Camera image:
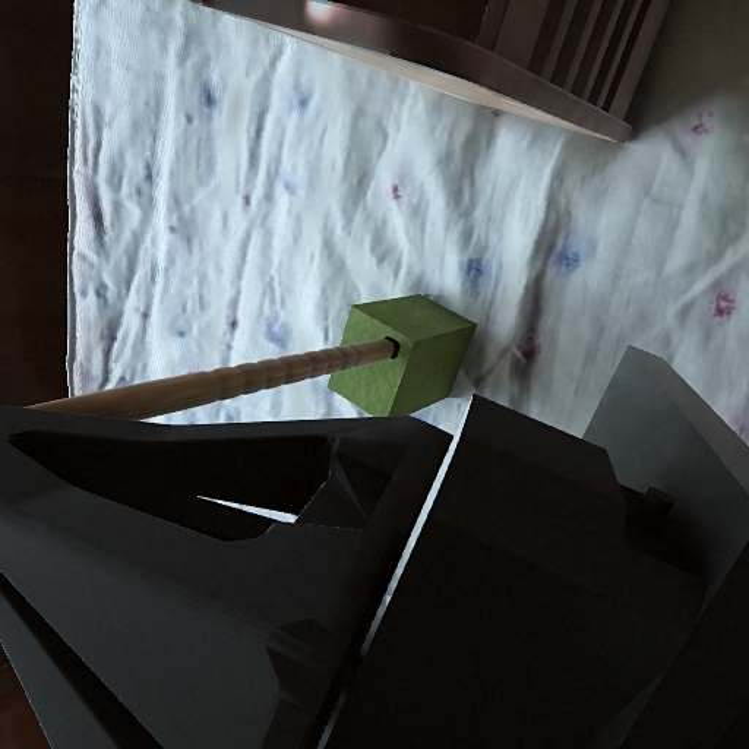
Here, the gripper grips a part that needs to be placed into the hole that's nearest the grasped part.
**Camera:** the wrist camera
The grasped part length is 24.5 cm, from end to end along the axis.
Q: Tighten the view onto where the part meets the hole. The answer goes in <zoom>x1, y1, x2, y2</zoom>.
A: <zoom>320, 280, 470, 430</zoom>
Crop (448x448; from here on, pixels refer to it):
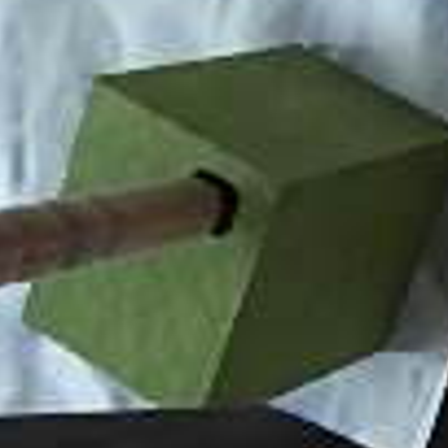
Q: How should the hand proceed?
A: Tilt the part's tail end 8 degrees away from the camera, pivoting on its leading end. Then push it straight in.
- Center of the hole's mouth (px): (210, 203)
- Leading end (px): (195, 206)
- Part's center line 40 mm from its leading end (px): (28, 242)
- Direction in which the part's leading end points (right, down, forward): [0.46, -0.13, 0.88]
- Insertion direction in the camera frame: [0.57, -0.19, 0.80]
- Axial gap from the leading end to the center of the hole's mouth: 3 mm
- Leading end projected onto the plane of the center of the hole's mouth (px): (210, 202)
